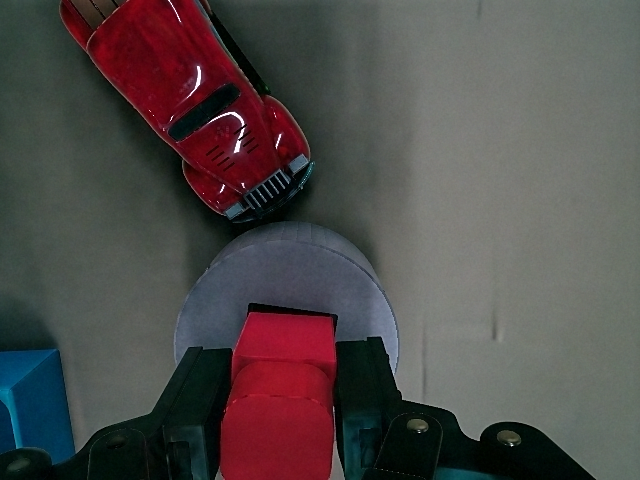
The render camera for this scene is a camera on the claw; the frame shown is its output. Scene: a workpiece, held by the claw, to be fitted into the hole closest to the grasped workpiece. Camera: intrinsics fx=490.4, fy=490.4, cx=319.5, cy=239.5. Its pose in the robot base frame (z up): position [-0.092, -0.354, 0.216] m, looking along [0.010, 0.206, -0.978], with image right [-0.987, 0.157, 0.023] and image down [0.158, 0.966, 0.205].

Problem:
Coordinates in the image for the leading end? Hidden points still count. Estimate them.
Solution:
(288, 354)
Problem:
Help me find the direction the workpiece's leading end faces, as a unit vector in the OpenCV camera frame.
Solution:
[-0.01, -0.18, 0.98]
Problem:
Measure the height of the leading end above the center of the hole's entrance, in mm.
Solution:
2.4 mm
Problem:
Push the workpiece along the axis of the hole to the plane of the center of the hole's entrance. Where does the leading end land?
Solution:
(288, 351)
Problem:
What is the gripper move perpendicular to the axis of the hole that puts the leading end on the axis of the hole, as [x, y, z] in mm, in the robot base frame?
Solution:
[0.5, -0.4, 0.0]
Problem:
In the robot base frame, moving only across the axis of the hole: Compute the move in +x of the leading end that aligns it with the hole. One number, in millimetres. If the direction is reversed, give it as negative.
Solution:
0.5
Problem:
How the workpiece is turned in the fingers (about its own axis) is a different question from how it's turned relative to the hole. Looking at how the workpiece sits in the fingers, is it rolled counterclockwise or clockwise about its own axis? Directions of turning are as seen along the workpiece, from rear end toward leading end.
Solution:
Clockwise
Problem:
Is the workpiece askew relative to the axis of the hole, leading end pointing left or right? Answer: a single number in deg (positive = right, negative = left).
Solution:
0.9
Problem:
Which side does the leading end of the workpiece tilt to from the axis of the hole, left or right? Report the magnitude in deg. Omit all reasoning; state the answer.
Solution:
Right, 0.9°
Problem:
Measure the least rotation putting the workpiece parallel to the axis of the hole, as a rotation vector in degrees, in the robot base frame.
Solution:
[-1, -1, 0]
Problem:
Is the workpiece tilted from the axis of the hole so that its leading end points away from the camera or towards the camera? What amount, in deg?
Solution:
Away, 1.2°
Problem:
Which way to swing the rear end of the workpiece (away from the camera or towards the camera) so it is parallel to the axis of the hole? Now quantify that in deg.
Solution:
Away, 1.2°
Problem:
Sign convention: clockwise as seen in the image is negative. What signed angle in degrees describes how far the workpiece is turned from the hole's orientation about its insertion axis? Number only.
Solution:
4.9
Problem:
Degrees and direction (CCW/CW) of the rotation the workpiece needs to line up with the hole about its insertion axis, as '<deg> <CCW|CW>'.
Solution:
4.9 CW
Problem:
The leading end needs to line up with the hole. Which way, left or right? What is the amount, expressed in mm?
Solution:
Left, 0.6 mm
